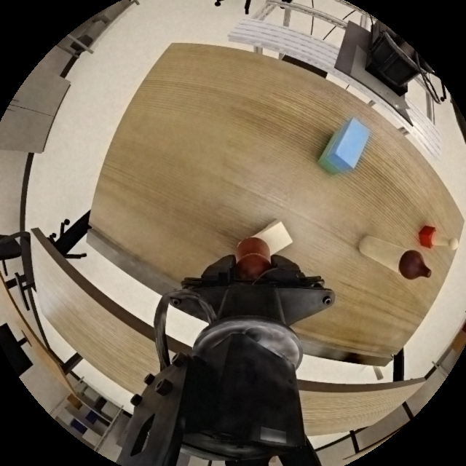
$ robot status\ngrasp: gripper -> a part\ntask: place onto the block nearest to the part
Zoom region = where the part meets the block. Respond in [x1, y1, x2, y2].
[170, 180, 330, 340]
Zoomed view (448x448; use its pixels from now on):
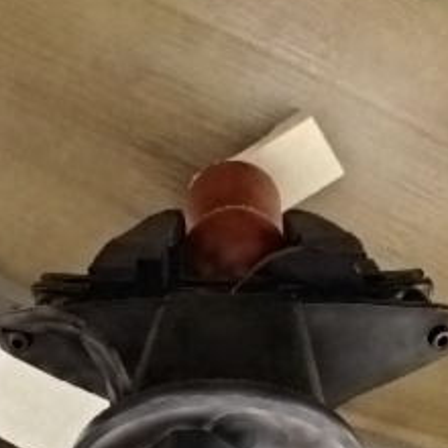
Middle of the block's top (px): (267, 183)
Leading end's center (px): (233, 206)
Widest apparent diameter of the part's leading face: 95 px
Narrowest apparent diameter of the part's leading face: 90 px
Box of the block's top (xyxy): [187, 115, 345, 247]
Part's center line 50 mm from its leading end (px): (234, 250)
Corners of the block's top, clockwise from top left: (187, 192), (311, 115), (345, 173), (223, 247)
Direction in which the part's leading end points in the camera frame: [0.10, -0.16, 0.98]
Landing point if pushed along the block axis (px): (233, 200)

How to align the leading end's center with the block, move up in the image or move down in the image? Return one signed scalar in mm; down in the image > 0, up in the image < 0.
-7.9

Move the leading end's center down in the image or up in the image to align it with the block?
Up

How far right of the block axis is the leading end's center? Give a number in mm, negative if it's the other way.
-14.1

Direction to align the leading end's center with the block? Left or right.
Right

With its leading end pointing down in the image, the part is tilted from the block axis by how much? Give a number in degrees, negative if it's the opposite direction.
0

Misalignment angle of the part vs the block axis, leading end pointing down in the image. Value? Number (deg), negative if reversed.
0
